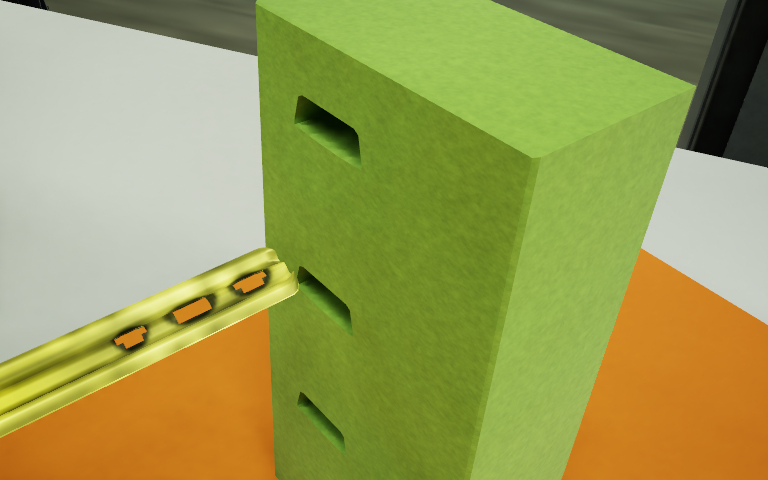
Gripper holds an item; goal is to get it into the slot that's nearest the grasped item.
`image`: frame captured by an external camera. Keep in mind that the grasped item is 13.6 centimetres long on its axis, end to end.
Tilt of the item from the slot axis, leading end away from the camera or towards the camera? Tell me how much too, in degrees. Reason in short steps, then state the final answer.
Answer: If it were straight, the item would be seen about 64° from end-on
It's seen about 72° from end-on
Its back end leans 72 - 64 = 8° away from the camera, so its leading end points towards the camera
Answer: towards, 8°
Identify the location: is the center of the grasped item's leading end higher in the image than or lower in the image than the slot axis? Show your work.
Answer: Leading end at (284, 264), slot at (323, 298)
Gap along the axis ≈ 8.7 mm
Pushed straight in, it lands at (323, 246)
Its miss has a component of 46.4 px up in the image
Scale that way ≈ 5.29 px/mm
Offset = 46.4 / 5.29 = 8.8 mm
Answer: higher
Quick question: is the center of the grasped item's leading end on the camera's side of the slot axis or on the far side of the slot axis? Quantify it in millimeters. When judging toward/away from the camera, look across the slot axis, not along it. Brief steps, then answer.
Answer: Leading end at (284, 264), slot at (323, 298)
Gap along the axis ≈ 8.7 mm
Pushed straight in, it lands at (323, 246)
Its miss has a component of 22.3 px towards the camera
Scale that way ≈ 2.49 px/mm
Offset = 22.3 / 2.49 = 9.0 mm
Answer: camera's side, 9.0 mm
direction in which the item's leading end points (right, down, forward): [0.81, -0.39, 0.43]
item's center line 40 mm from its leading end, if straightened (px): (60, 365)
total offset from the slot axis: 12.5 mm
